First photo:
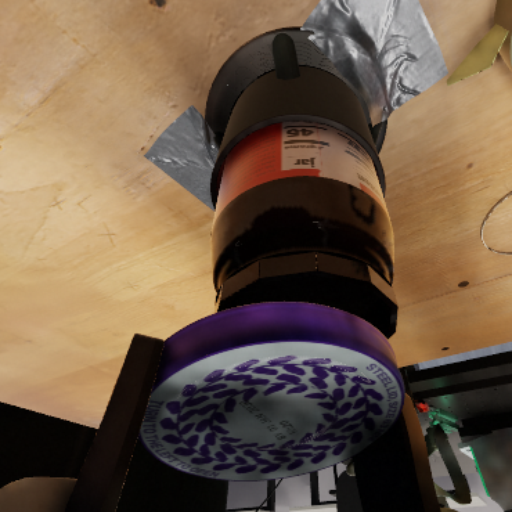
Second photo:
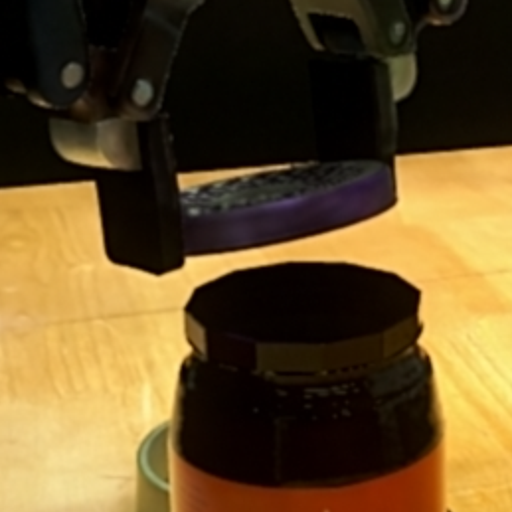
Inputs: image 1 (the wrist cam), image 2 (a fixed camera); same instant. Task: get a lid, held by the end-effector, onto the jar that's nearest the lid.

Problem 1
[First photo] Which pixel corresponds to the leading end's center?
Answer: (272, 391)

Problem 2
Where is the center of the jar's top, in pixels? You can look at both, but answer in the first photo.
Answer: (305, 330)

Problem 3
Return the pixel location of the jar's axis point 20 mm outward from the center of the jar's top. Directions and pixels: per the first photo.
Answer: (308, 392)

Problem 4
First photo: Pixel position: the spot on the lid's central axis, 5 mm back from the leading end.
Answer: (274, 409)

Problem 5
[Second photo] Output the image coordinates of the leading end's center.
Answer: (263, 225)

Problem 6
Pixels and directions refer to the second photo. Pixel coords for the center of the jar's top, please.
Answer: (304, 299)

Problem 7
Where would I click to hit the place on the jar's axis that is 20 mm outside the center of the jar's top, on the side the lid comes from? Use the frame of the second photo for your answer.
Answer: (301, 223)

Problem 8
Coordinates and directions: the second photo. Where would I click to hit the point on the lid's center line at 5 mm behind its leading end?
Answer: (259, 205)

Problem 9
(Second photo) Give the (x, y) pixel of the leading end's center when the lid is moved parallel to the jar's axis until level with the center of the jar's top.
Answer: (266, 311)

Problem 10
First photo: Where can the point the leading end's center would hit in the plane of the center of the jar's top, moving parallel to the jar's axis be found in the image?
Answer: (274, 320)

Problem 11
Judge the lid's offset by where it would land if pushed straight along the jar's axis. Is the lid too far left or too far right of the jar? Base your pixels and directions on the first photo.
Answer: left

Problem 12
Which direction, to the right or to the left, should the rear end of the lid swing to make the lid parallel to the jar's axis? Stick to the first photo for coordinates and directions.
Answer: left

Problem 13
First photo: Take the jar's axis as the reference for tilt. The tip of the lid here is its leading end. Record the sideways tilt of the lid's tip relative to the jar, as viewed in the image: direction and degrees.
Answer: Left, 6°

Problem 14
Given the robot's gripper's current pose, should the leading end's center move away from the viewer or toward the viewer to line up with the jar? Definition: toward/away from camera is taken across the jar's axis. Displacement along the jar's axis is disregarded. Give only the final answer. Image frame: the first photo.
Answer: away

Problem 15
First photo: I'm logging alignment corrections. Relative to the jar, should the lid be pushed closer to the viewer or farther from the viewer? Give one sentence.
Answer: It should be pushed farther from the viewer.

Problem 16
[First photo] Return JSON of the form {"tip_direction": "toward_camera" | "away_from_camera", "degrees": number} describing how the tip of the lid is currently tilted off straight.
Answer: {"tip_direction": "away_from_camera", "degrees": 11}

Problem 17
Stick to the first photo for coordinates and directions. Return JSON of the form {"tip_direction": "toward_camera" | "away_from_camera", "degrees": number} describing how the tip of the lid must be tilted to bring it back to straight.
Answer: {"tip_direction": "toward_camera", "degrees": 11}

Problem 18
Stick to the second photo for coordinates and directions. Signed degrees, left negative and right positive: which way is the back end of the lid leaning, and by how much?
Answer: -8°

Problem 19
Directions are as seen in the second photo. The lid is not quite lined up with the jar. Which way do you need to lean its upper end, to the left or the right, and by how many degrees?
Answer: To the right, 8°
